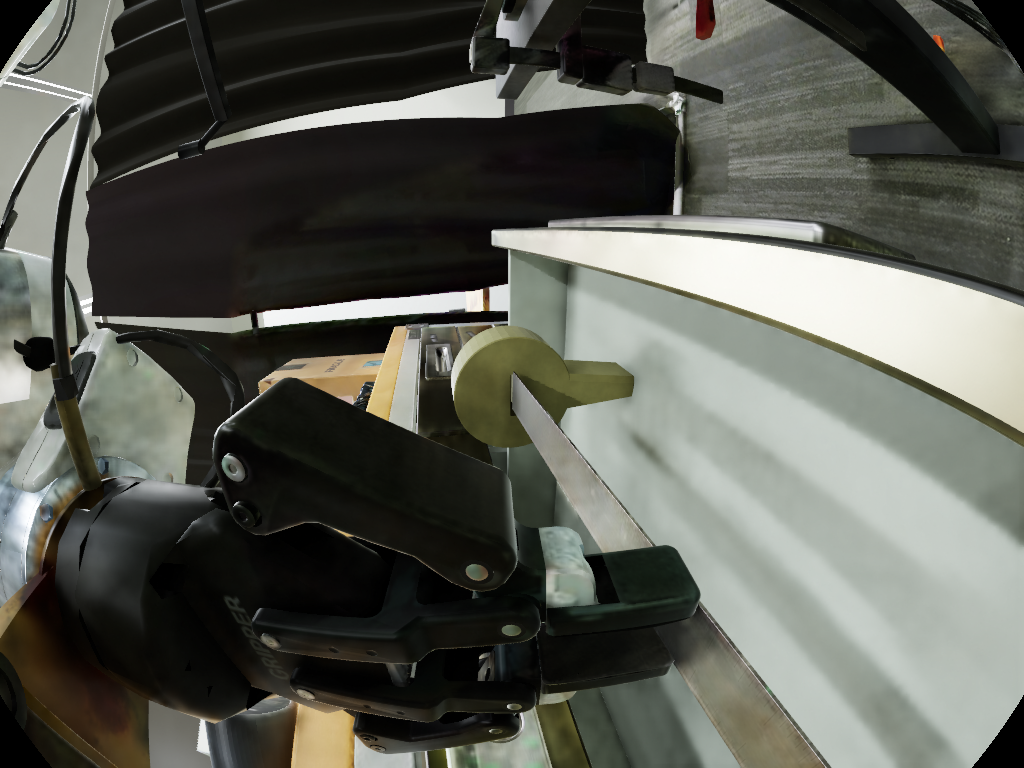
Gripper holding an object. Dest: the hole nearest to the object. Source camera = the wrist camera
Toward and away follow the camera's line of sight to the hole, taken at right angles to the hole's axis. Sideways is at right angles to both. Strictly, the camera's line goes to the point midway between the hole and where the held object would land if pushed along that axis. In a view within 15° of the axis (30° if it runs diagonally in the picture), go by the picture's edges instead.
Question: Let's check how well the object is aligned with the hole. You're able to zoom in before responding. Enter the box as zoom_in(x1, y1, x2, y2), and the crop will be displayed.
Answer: zoom_in(470, 320, 610, 460)
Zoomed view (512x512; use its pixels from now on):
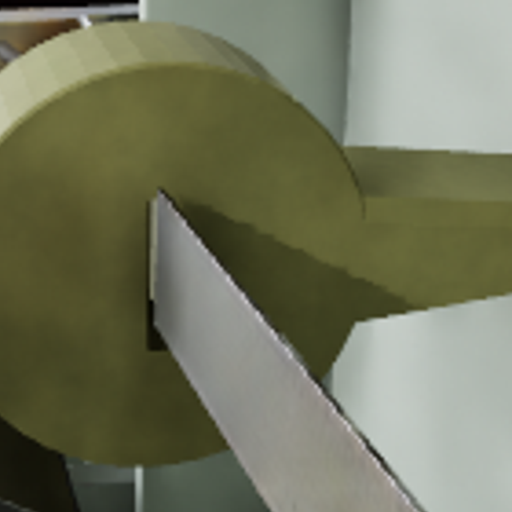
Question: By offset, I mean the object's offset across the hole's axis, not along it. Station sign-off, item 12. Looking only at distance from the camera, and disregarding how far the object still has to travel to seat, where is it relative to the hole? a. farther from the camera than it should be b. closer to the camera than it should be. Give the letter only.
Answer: b
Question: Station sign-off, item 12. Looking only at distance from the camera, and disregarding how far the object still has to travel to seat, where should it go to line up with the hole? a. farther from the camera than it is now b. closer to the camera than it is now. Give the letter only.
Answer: a
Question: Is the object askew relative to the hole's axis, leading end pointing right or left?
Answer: Left
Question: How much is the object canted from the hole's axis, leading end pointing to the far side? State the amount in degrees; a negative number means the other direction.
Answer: 1
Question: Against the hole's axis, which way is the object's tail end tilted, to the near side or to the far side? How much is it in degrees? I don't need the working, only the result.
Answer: 1° to the near side
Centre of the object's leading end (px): (158, 256)
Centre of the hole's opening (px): (161, 276)
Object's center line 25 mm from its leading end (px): (194, 307)
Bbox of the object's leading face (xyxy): [153, 187, 163, 324]
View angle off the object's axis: 24°
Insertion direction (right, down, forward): [-0.19, -0.35, 0.92]
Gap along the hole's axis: 3.4 mm
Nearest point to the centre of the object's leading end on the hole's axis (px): (165, 283)
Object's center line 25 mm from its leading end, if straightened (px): (188, 313)
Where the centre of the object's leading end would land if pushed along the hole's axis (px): (154, 249)
